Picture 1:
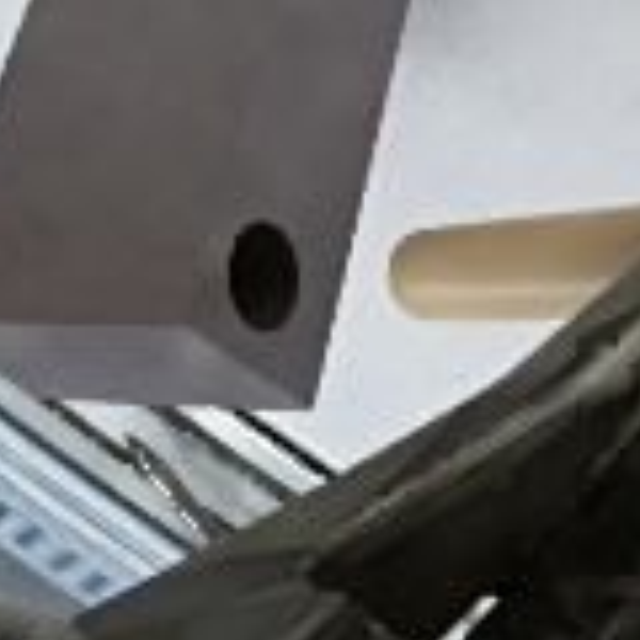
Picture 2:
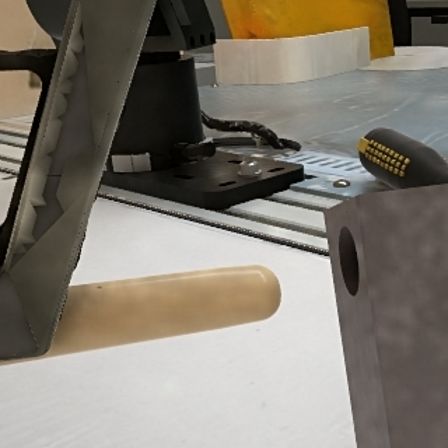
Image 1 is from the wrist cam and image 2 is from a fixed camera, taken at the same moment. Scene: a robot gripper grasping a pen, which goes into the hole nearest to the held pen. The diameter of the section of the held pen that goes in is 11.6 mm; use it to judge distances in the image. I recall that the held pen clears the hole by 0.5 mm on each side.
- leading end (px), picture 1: [397, 277]
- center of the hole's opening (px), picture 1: [264, 276]
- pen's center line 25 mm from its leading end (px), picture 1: [604, 263]
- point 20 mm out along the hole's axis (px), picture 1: [420, 269]
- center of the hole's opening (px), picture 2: [348, 261]
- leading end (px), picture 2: [279, 289]
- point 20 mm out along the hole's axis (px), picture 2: [236, 277]
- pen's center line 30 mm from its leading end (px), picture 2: [111, 314]
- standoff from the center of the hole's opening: 11.6 mm
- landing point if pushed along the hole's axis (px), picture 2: [340, 280]
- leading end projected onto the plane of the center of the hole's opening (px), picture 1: [312, 280]
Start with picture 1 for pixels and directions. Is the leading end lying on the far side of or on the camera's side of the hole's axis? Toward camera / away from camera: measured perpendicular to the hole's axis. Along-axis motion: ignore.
far side
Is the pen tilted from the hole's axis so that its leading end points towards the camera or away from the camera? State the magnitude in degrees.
away, 0.5°
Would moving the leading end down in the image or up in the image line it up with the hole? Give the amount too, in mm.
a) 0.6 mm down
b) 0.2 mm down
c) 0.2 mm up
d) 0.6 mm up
d
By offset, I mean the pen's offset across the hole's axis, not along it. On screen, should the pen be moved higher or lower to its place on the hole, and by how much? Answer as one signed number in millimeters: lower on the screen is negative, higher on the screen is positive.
+0.6 mm
